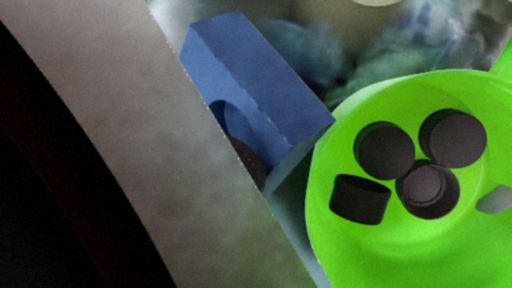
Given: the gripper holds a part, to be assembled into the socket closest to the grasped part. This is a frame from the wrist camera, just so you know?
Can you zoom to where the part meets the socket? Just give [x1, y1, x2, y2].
[160, 50, 370, 260]
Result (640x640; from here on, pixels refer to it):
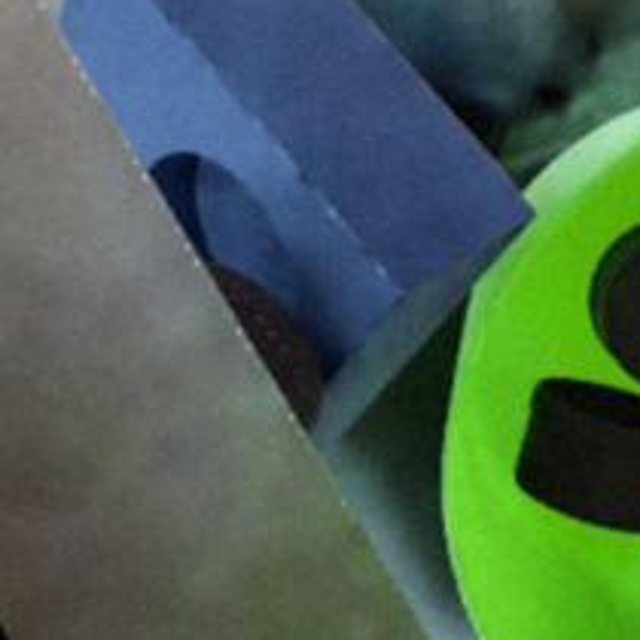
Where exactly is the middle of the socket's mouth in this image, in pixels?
(213, 261)
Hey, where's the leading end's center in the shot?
(221, 359)
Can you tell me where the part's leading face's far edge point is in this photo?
(156, 396)
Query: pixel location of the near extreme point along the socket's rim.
(273, 224)
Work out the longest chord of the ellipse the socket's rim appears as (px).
232
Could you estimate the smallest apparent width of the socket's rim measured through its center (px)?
131
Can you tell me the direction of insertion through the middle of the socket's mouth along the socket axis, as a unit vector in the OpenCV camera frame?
[0.70, -0.39, 0.60]
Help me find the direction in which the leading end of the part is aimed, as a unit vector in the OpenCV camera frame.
[0.50, -0.50, 0.71]
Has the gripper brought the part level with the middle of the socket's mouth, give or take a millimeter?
No
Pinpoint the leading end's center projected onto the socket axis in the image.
(169, 284)
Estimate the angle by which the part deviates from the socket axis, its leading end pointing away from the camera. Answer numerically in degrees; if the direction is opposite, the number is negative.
10
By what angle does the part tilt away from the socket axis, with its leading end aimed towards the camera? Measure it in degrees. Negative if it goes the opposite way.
-10
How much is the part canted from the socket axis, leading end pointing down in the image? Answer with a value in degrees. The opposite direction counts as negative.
-11
